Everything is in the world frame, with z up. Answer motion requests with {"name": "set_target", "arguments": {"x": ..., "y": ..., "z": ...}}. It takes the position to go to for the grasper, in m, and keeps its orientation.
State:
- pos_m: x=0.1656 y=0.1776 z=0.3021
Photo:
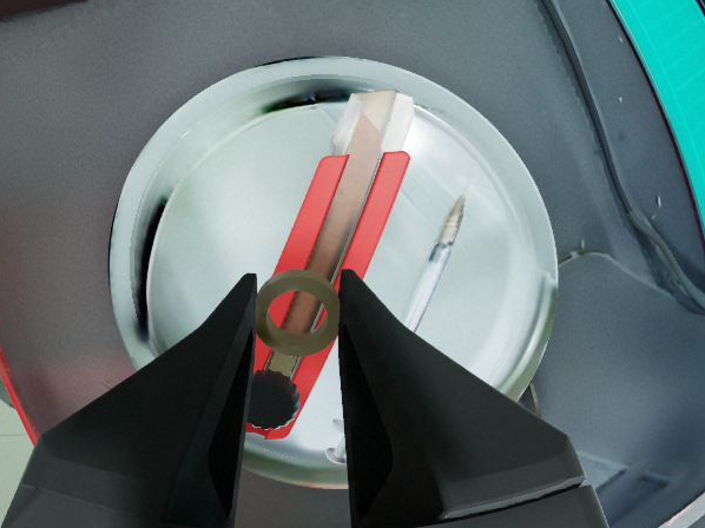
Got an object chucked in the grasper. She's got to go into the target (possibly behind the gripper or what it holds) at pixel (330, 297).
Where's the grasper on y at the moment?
0.1776 m
